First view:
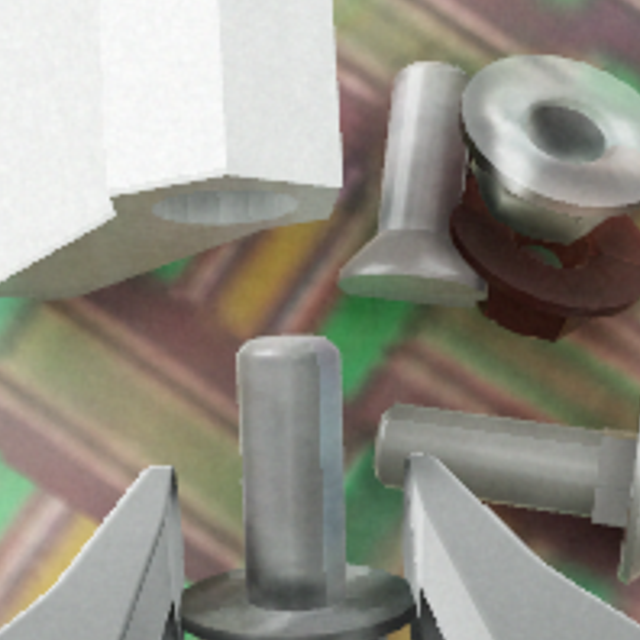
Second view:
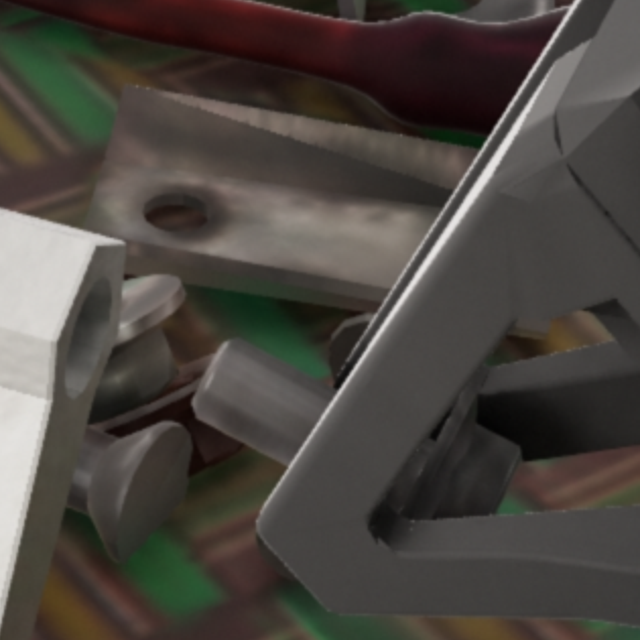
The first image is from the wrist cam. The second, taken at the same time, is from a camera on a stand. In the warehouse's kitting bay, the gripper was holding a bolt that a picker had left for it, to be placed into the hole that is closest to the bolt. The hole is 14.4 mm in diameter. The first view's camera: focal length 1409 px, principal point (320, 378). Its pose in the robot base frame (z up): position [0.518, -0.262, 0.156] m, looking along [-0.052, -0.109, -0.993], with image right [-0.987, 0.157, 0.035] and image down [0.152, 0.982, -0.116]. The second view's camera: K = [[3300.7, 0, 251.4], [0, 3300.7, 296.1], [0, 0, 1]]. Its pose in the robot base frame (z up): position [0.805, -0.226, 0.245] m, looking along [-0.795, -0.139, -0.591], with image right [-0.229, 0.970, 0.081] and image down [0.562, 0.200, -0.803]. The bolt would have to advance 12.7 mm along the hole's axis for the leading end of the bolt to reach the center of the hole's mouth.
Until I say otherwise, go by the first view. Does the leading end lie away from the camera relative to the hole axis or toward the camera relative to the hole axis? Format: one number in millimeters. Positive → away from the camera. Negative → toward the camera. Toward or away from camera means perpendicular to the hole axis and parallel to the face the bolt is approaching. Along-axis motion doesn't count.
4.7
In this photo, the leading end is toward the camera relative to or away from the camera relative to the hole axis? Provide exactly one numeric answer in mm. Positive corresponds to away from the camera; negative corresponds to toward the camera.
4.7
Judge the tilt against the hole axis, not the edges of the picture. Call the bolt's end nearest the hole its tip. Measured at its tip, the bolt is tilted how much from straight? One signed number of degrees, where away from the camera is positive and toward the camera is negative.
-15.3°
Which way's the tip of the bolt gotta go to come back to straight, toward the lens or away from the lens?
Away
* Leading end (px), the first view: (288, 340)
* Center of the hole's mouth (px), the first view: (225, 207)
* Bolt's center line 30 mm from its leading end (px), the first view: (297, 628)
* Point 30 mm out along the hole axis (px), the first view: (241, 516)
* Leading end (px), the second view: (208, 372)
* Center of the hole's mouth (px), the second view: (88, 337)
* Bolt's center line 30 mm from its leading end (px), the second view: (442, 496)
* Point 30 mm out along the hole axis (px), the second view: (342, 407)
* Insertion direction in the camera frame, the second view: [-0.94, -0.25, 0.22]
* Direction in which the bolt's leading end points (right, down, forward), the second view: [-0.88, -0.47, 0.07]
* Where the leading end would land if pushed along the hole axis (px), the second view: (103, 344)
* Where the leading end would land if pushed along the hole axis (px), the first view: (281, 216)
